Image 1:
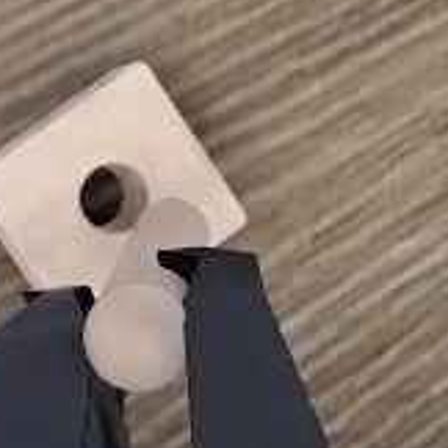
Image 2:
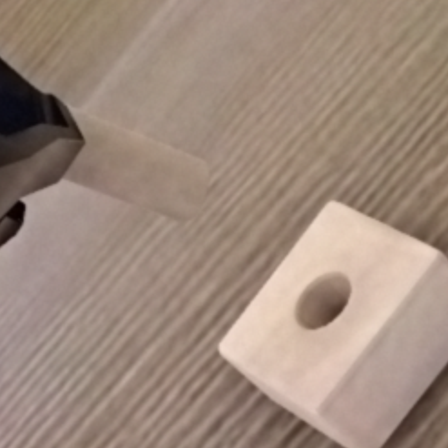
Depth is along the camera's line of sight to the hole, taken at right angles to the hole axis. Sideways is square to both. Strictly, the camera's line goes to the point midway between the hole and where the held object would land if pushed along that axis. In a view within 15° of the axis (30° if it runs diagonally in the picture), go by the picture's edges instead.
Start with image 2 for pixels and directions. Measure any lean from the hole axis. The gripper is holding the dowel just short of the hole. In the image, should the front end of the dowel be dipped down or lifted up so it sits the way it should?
down
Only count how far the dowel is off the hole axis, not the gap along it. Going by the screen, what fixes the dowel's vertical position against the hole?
Bring it higher
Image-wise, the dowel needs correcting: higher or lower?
Higher
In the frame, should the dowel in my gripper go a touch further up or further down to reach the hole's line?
up
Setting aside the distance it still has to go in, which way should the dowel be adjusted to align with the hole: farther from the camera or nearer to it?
Farther
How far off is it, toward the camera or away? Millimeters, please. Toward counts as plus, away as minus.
+3.1 mm
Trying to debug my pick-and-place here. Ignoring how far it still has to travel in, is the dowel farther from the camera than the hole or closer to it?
Closer
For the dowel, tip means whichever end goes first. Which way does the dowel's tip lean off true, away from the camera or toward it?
Toward
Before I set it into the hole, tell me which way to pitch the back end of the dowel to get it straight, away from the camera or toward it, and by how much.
Toward the camera by 3°
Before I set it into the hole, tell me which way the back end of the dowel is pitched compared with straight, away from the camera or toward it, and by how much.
Away from the camera by 3°
